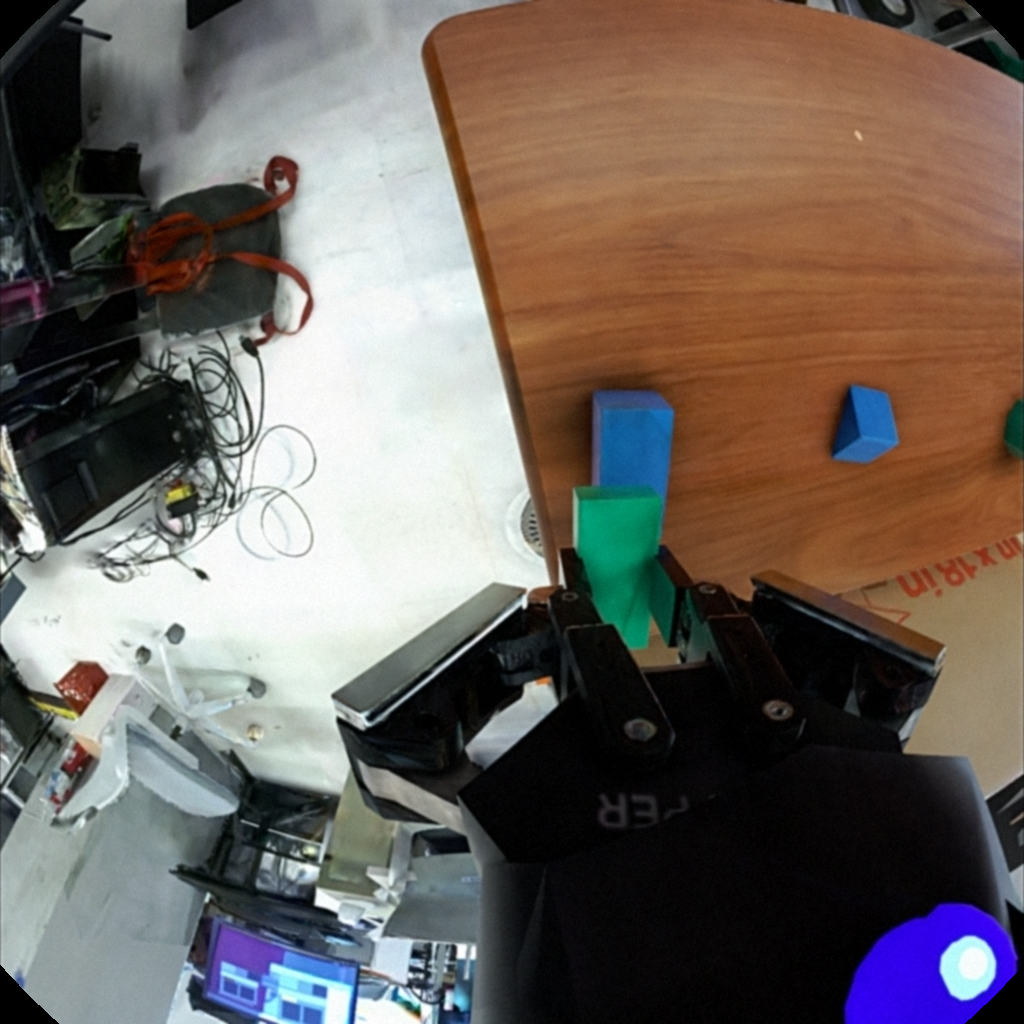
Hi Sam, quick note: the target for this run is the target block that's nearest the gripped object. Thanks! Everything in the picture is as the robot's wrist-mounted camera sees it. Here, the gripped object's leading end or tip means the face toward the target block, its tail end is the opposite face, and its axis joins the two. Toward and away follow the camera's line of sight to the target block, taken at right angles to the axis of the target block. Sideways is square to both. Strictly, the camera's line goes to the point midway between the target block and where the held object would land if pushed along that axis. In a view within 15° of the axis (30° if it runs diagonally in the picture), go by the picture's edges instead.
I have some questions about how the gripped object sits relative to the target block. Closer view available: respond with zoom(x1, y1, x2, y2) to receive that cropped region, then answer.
zoom(400, 350, 790, 740)
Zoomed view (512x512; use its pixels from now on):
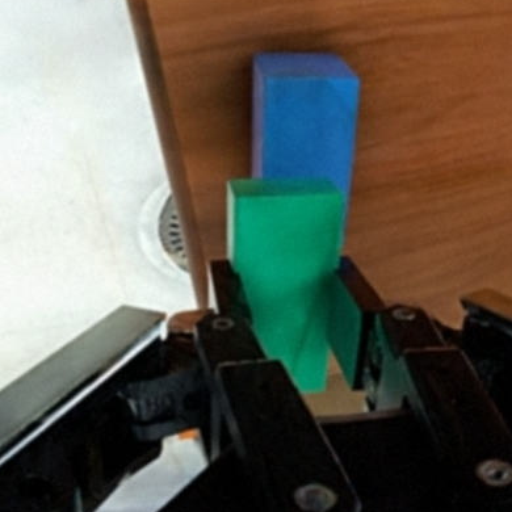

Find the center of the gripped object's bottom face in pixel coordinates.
(274,279)

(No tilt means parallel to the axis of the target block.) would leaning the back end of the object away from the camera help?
yes

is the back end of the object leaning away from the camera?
no

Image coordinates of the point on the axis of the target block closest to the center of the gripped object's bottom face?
(327,216)

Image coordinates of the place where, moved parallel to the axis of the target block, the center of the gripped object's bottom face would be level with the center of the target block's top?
(263,226)

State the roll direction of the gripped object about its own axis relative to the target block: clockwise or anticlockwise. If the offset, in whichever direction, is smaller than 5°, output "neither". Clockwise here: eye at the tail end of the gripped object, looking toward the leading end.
neither

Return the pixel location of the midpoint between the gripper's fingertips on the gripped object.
(277,289)

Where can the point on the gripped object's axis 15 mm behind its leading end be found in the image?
(284,304)

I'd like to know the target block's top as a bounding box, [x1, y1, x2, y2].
[257, 76, 361, 251]

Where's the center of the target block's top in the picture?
(307,169)

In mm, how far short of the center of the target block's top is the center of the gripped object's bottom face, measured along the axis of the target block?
30.0 mm

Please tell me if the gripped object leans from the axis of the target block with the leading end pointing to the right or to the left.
left

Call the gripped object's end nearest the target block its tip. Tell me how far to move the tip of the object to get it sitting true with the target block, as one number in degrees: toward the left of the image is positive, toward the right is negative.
-5°

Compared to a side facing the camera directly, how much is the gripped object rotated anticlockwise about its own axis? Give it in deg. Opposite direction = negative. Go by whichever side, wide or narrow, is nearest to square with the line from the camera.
-22

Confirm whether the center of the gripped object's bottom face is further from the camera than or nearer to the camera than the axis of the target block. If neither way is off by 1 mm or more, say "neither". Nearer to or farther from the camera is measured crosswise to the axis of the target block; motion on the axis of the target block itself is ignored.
further

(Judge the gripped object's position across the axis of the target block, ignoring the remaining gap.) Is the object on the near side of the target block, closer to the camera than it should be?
No

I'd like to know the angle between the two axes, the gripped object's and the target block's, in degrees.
9°
